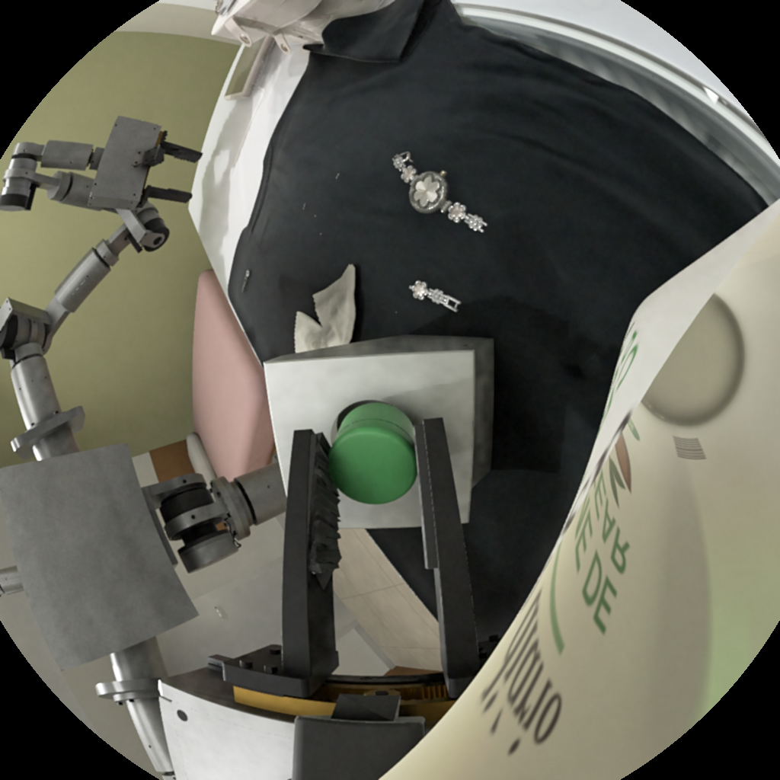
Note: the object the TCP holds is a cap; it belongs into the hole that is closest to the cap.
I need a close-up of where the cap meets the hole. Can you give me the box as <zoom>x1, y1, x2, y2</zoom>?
<zoom>290, 340, 470, 520</zoom>
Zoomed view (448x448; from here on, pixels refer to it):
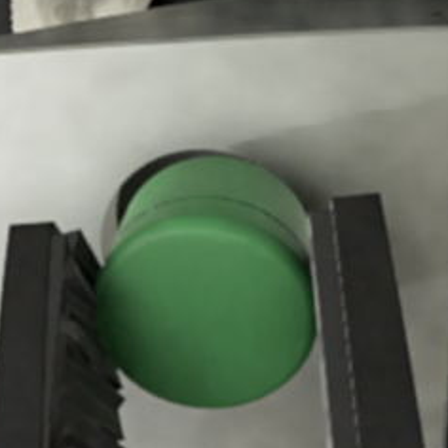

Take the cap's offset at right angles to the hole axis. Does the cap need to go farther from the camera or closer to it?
Farther from the camera, by 2 mm.

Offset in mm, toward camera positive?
2 mm

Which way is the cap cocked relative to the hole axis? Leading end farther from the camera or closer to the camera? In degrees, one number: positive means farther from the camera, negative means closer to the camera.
-3

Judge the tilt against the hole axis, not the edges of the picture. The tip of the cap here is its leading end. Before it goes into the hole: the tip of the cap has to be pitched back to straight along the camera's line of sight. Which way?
Away from the lens
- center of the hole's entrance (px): (201,248)
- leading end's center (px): (216,245)
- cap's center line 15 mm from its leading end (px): (209,288)
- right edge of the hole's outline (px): (303,264)
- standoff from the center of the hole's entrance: 0.3 cm
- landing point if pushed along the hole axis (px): (217,239)
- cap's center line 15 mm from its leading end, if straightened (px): (210,283)
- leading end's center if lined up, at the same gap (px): (200,254)
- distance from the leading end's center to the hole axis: 0.3 cm
